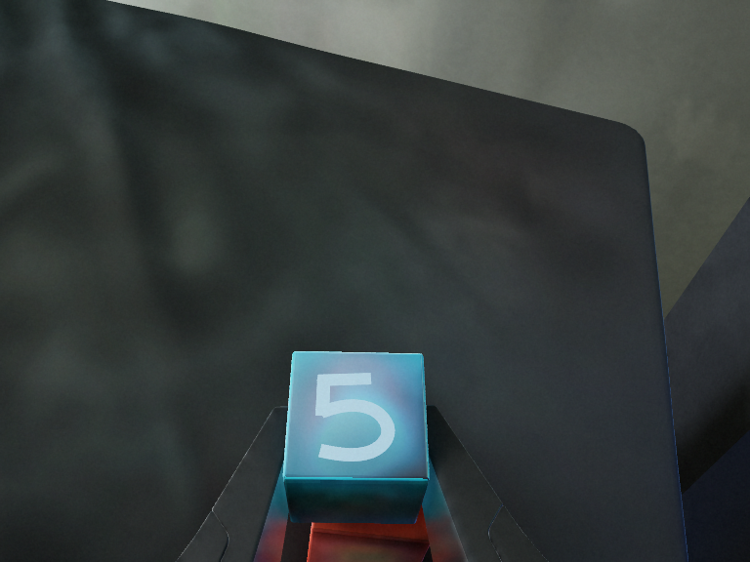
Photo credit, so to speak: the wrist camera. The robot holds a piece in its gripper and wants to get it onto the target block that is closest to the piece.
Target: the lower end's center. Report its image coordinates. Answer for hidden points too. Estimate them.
[354, 463]

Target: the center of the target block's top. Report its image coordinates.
[375, 480]

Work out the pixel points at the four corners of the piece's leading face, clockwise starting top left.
[298, 407], [412, 409], [416, 524], [290, 523]

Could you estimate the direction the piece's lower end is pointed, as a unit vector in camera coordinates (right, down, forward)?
[-0.05, 0.59, 0.81]

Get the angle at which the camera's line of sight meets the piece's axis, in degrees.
21°

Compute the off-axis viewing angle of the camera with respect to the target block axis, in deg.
27°

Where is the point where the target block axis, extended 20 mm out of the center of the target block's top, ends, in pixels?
[385, 442]

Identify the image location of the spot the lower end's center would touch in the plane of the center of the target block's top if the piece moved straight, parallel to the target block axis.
[351, 478]

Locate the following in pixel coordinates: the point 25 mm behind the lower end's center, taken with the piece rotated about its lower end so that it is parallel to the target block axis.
[365, 411]

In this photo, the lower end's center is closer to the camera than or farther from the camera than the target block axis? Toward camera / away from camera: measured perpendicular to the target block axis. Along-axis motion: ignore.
Closer

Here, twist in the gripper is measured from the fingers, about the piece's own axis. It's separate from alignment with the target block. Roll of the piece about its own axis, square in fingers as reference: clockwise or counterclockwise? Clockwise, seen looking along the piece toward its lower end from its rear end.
Clockwise

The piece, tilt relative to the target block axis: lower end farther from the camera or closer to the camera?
Farther

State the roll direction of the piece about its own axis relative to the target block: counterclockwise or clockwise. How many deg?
Counterclockwise, 4°

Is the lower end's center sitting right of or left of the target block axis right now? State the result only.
Left

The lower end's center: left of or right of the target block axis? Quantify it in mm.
Left, 6.2 mm

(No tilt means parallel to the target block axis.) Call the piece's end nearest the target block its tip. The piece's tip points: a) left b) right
b
